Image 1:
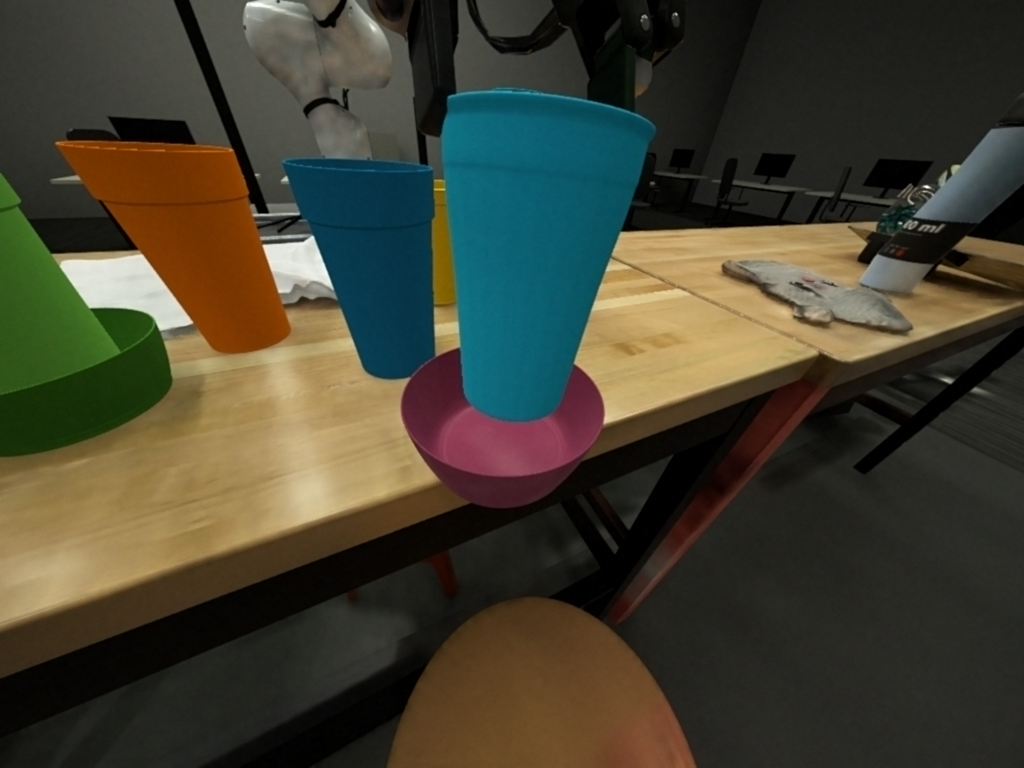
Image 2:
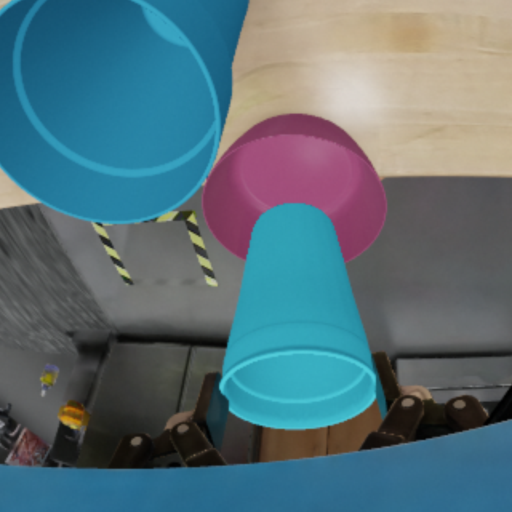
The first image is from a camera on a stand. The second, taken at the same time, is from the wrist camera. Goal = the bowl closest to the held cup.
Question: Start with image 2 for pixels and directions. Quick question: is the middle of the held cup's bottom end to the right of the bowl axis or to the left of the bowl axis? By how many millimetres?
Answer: 1 mm right
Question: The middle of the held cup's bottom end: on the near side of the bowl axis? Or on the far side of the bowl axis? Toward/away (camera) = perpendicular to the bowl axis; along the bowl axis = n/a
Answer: far side
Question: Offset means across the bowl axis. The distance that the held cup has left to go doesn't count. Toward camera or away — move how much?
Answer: 11 mm toward the camera.
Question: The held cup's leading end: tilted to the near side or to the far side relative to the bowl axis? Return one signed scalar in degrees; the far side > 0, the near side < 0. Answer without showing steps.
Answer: 5
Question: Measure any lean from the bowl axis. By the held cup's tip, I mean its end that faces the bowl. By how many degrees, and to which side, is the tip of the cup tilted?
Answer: 4° to the left
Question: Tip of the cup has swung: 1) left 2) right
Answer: 1
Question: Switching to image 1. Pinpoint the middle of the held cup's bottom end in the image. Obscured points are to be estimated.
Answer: [512, 393]
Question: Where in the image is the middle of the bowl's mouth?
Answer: [504, 392]
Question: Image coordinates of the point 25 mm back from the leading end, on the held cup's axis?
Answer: [517, 354]
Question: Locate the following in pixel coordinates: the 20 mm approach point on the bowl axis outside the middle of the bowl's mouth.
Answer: [506, 365]
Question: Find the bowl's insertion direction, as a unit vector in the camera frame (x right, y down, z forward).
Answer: [-0.06, 0.79, 0.61]
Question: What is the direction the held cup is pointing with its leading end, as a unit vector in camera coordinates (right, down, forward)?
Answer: [-0.10, 0.84, 0.53]
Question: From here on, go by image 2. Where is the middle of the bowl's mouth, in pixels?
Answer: [293, 212]
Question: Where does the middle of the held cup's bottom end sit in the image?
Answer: [293, 234]
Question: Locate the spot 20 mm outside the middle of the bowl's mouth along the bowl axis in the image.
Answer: [291, 234]
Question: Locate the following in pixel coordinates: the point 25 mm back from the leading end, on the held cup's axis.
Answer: [294, 260]
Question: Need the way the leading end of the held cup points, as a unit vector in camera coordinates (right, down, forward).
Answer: [-0.01, -0.70, 0.71]
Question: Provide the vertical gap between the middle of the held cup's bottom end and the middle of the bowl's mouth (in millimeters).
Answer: 8
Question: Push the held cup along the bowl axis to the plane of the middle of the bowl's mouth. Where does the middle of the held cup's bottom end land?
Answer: [294, 225]
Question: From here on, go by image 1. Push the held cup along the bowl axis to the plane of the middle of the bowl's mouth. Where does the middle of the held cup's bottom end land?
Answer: [511, 404]
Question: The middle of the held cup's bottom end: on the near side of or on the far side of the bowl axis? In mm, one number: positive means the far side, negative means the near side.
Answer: -10
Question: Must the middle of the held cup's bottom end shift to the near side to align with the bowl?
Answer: no
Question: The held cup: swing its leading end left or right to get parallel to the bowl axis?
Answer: right
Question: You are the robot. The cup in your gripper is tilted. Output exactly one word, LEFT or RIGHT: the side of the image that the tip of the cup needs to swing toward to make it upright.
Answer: RIGHT
